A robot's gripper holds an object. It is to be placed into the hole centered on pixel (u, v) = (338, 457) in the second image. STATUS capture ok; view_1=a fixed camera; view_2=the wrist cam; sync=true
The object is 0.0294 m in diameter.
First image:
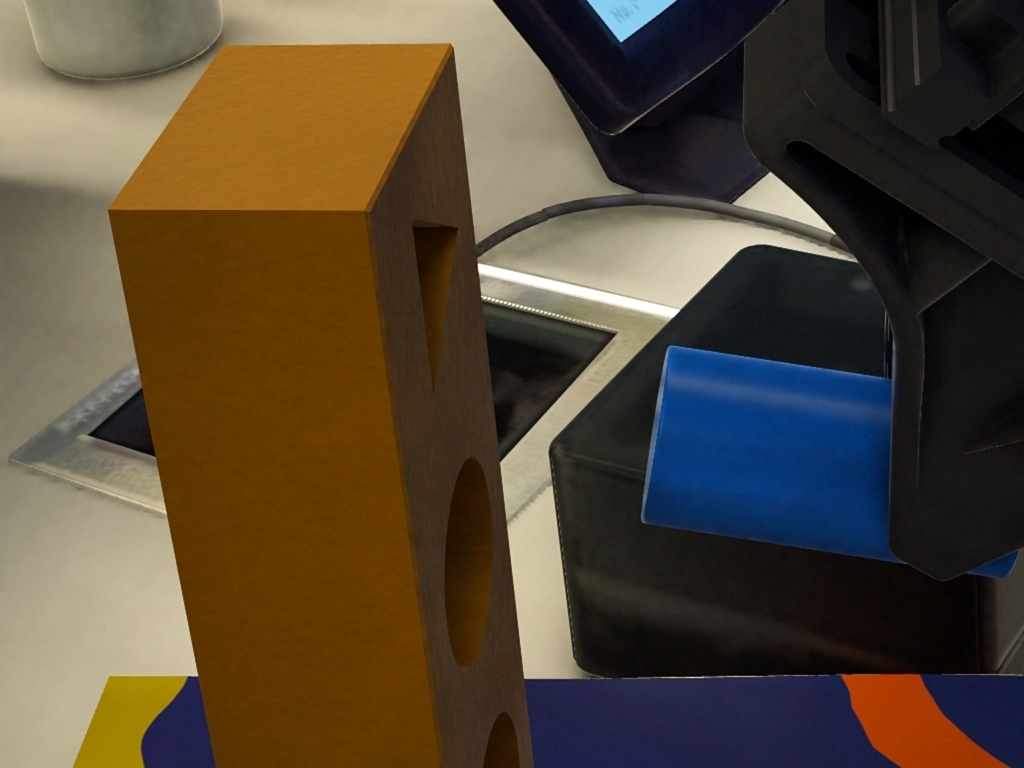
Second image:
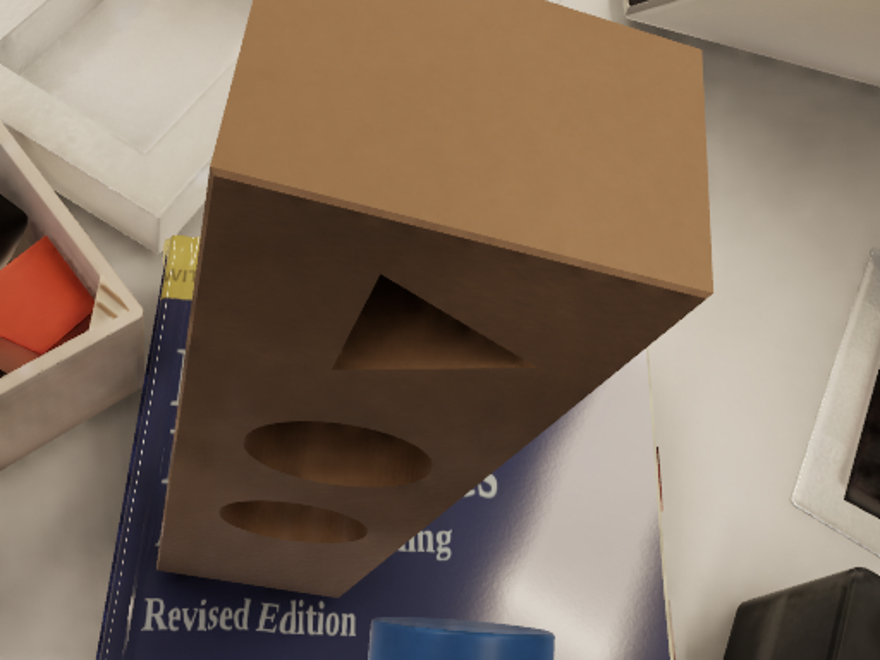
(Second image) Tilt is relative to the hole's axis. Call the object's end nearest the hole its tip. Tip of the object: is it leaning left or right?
Left.

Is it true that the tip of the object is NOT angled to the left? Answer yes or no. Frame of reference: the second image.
no

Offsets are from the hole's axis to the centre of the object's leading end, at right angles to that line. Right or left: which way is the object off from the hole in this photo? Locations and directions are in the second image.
It's off to the right.

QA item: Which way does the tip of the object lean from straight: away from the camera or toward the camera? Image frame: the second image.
The tip leans 13° toward the camera.

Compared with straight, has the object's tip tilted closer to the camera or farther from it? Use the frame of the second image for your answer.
Closer to the camera.

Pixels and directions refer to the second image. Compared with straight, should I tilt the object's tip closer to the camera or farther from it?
Farther from the camera.

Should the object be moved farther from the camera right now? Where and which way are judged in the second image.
Yes
